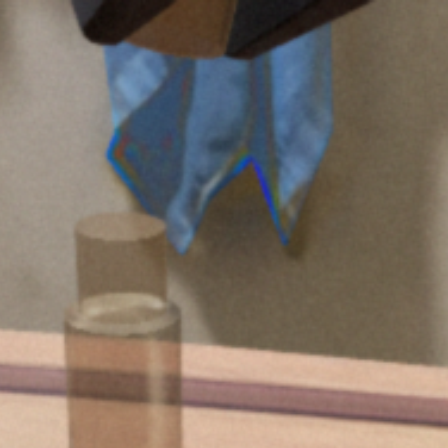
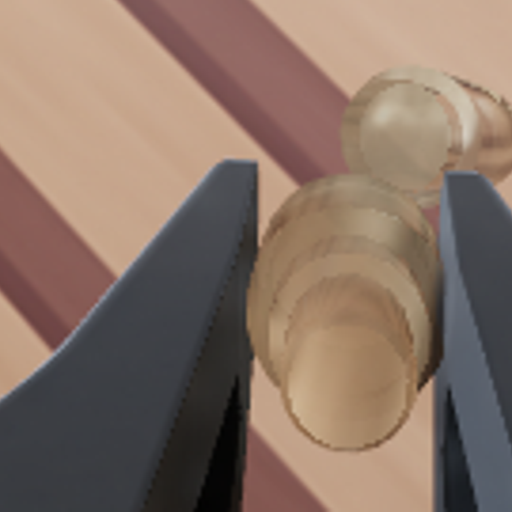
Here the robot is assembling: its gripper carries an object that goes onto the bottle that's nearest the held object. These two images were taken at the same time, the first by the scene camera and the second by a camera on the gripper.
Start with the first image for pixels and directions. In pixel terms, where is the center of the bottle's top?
(120, 225)
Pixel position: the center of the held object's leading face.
(160, 36)
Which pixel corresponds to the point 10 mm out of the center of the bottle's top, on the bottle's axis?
(117, 141)
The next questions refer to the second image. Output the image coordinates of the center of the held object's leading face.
(349, 266)
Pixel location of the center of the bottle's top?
(394, 136)
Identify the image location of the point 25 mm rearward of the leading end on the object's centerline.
(347, 365)
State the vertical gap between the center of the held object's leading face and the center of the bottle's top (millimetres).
23.6 mm
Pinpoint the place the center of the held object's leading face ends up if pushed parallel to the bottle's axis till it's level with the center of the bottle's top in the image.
(398, 246)
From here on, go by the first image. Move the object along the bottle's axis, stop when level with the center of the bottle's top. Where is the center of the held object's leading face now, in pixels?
(164, 249)
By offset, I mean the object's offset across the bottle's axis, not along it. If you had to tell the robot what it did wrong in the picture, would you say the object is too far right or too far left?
I'd say it's too far right.
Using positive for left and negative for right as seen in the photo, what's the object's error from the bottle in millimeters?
-5.0 mm
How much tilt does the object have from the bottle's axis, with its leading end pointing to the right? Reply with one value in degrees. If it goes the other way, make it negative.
-13
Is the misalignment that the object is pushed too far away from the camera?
No
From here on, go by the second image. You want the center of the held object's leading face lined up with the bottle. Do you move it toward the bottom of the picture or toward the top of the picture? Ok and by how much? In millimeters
up, 9.7 mm
